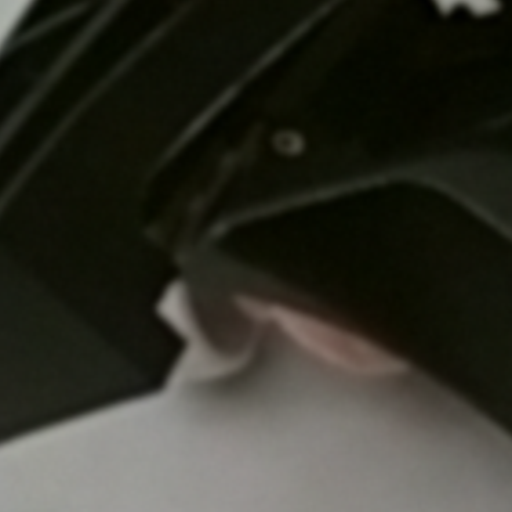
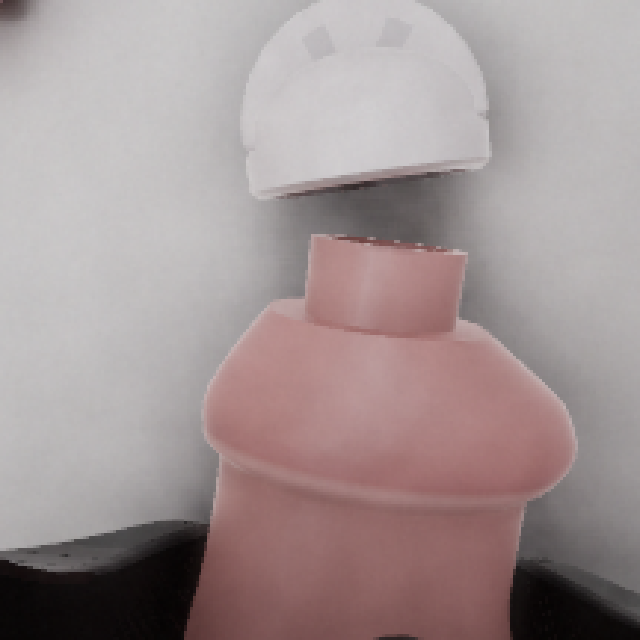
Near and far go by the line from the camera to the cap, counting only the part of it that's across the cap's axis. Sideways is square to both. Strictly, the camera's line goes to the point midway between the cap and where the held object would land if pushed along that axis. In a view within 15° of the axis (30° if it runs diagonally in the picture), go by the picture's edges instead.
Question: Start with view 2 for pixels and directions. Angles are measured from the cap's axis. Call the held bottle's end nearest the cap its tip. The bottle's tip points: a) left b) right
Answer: b

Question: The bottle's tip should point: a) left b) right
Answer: a

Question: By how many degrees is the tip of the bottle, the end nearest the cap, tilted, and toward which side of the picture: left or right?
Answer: 14° to the right

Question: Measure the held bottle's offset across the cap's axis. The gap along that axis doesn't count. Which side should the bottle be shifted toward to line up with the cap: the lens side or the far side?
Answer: the far side

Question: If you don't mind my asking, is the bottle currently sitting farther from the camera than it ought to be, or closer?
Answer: closer

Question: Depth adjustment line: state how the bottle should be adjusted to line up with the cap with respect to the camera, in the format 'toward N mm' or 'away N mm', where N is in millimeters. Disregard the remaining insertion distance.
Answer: away 1.6 mm

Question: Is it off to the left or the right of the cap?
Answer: right

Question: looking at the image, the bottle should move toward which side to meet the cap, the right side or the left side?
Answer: the left side

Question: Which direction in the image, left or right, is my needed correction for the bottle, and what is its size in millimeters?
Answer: Left, 1.6 mm
